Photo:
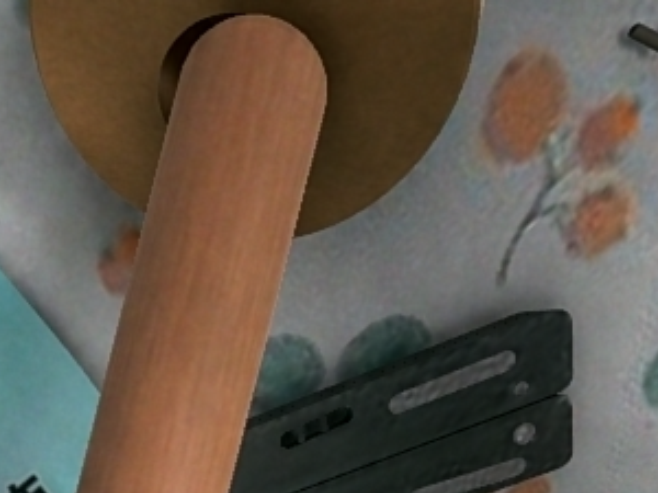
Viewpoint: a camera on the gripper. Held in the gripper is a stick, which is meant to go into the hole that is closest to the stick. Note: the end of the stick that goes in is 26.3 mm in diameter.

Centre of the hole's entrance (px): [231, 102]
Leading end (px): [254, 84]
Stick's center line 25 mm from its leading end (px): [219, 224]
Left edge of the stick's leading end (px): [186, 66]
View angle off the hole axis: 43.9°
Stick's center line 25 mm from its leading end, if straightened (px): [223, 216]
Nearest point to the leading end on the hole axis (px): [229, 114]
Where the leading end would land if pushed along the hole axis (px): [257, 72]
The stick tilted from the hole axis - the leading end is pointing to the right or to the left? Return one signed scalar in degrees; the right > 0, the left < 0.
0.9
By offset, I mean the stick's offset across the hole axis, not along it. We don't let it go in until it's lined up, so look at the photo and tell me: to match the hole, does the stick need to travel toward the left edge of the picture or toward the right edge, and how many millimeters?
Toward the left edge, 3.3 mm
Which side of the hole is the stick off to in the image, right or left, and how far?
Right, 3.3 mm
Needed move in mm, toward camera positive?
-6.4 mm
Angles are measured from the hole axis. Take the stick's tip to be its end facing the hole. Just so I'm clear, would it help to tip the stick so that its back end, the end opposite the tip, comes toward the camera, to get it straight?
Yes
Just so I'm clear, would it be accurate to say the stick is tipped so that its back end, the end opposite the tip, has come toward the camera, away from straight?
No
